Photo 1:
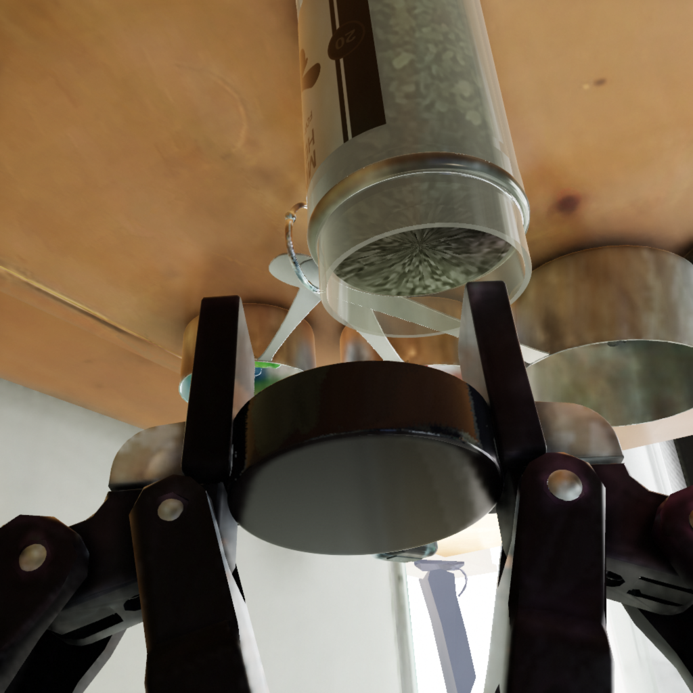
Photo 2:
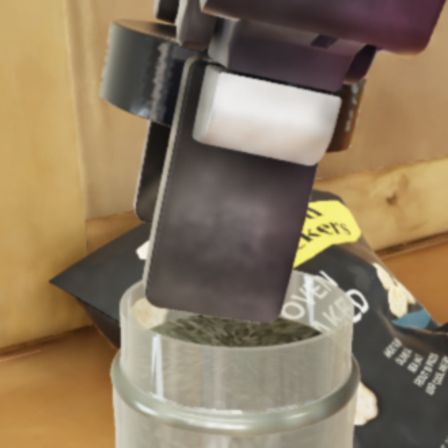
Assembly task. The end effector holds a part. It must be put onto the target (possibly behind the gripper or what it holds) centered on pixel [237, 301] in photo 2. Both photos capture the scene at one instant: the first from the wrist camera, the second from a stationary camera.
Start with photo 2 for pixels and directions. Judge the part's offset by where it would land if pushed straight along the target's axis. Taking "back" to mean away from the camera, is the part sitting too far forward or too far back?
too far back
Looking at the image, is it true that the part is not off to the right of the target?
Yes
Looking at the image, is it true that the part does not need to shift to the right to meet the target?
No
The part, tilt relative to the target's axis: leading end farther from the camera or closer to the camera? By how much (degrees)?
Closer, 1.3°
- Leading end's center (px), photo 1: [361, 437]
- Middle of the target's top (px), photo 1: [425, 288]
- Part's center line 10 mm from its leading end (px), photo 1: [365, 490]
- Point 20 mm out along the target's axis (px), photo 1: [438, 383]
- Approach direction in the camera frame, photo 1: [-0.06, -0.89, 0.46]
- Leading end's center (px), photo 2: [226, 118]
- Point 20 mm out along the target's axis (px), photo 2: [239, 188]
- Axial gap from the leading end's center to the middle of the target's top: 28.9 mm
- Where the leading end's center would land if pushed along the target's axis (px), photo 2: [224, 273]
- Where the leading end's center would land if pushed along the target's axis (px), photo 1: [350, 294]
